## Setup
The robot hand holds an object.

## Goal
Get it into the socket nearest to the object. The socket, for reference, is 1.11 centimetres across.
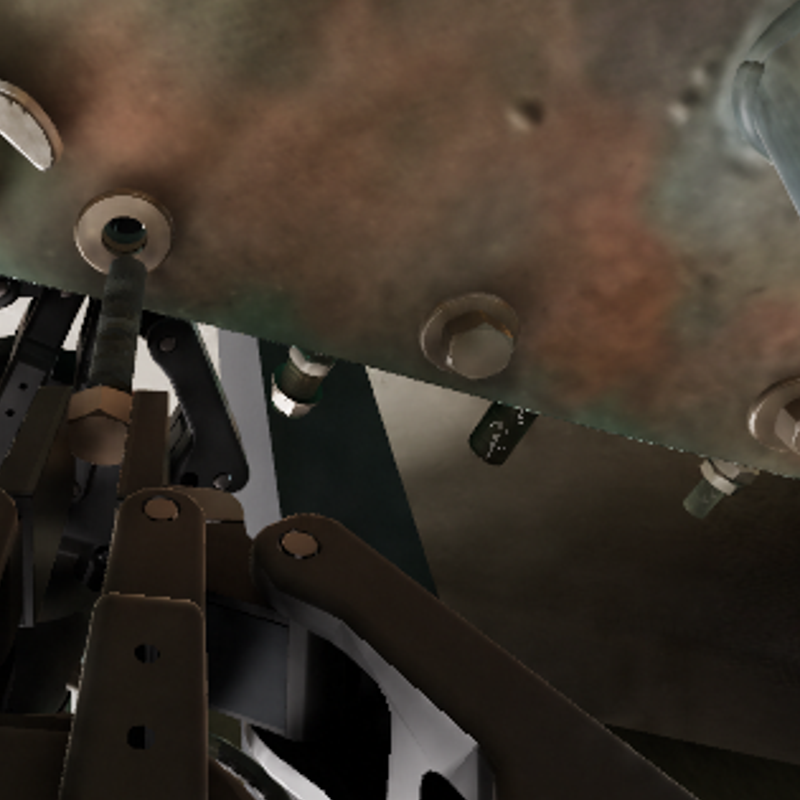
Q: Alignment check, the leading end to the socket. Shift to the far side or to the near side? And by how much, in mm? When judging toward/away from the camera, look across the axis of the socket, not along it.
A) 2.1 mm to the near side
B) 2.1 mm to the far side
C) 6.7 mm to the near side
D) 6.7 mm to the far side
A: C
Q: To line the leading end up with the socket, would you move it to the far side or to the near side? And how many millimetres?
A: 6.7 mm to the near side
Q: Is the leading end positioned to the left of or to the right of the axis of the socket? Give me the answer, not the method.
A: Right
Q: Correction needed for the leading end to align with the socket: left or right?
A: Left
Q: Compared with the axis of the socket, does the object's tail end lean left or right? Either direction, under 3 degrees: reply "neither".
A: neither
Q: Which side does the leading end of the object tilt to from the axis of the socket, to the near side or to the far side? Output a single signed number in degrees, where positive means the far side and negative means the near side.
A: -9.6
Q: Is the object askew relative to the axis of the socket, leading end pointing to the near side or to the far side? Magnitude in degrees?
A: 9.6 degrees to the near side
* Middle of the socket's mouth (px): (124, 236)
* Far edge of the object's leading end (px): (126, 282)
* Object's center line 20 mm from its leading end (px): (118, 332)
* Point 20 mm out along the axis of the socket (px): (117, 285)
